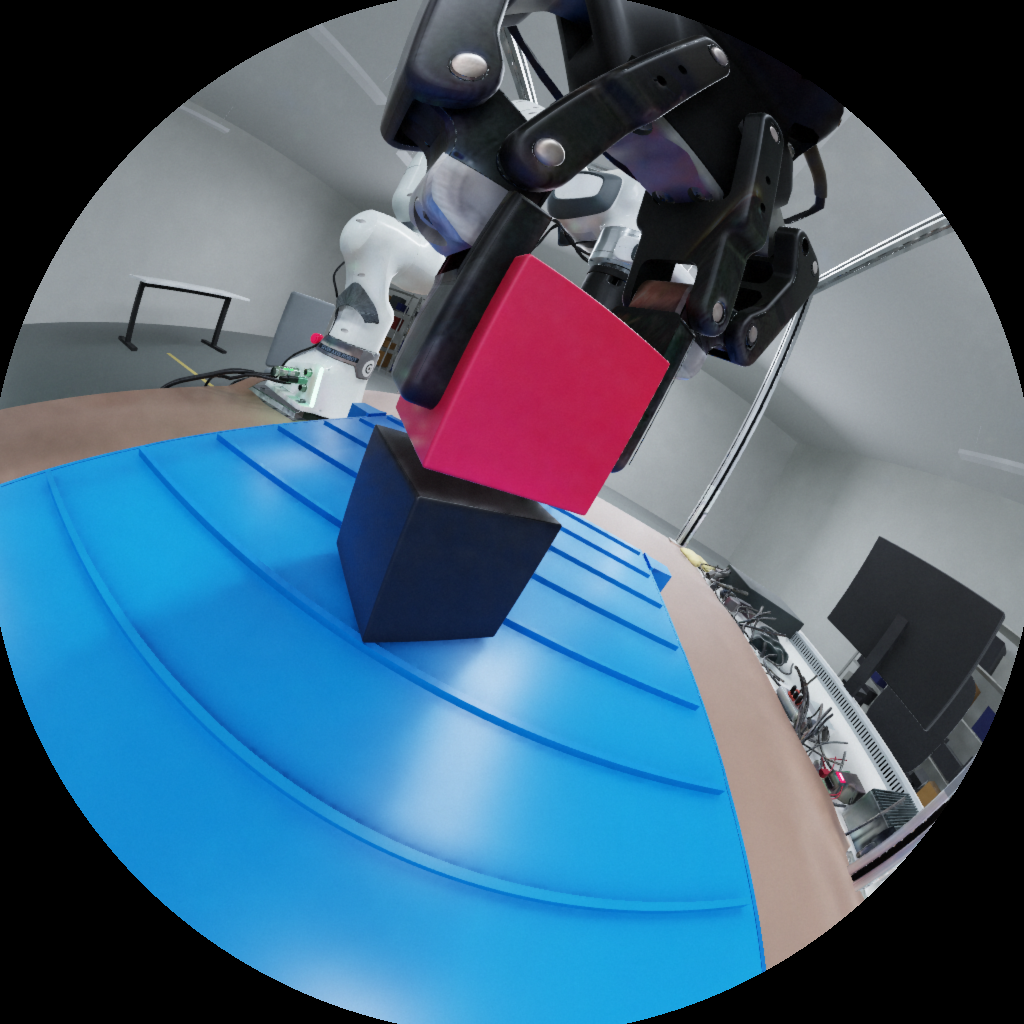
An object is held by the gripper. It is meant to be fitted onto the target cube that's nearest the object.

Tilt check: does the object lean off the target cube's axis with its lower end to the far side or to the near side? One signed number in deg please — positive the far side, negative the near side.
0
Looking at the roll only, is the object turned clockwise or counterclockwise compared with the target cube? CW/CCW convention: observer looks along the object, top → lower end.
Clockwise
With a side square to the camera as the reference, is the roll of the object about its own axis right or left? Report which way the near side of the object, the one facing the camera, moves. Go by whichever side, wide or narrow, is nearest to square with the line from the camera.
Right
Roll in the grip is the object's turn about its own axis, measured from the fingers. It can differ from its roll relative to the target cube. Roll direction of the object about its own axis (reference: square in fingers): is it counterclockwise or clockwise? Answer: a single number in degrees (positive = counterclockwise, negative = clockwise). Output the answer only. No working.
-2
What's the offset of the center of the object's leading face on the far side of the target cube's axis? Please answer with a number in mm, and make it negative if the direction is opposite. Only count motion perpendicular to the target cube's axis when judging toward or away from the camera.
-2.2
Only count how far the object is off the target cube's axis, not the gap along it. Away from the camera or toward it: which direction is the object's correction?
Away from the camera.
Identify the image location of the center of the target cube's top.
(464, 471)
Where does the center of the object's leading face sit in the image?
(482, 456)
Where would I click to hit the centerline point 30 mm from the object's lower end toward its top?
(547, 328)
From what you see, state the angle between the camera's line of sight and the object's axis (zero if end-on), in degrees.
77°
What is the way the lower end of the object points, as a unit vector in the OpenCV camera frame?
[-0.45, 0.83, 0.32]
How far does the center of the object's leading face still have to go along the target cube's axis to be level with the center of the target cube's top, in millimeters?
5.1 mm
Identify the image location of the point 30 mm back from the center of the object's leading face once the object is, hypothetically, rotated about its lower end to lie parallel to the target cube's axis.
(548, 329)
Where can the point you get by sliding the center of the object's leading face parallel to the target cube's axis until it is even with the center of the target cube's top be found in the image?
(471, 477)
